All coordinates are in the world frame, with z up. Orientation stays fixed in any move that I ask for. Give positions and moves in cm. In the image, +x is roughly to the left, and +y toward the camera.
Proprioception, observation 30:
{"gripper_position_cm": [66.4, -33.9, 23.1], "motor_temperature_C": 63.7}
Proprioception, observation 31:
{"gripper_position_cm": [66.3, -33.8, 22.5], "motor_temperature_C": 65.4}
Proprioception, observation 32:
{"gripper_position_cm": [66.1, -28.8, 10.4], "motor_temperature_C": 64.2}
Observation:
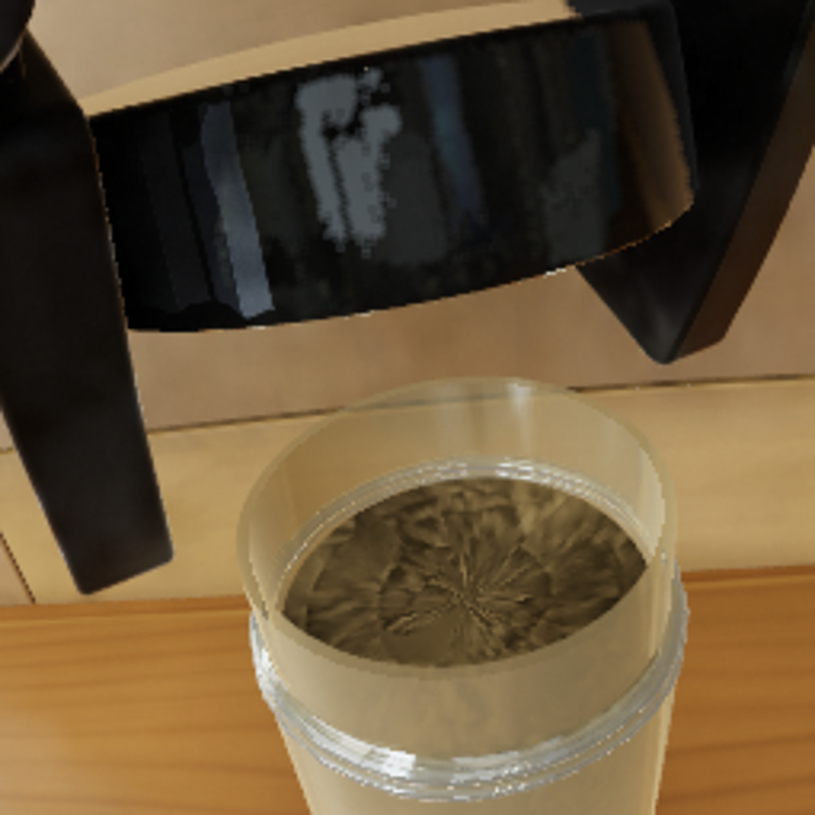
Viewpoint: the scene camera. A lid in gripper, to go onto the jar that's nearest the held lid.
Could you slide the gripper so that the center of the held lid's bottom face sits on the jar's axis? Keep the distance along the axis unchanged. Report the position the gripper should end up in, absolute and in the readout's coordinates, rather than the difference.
[65.9, -29.0, 10.4]
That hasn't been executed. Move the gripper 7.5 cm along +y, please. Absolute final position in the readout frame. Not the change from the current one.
[66.1, -21.3, 10.4]
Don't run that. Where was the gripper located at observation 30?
[66.4, -33.9, 23.1]
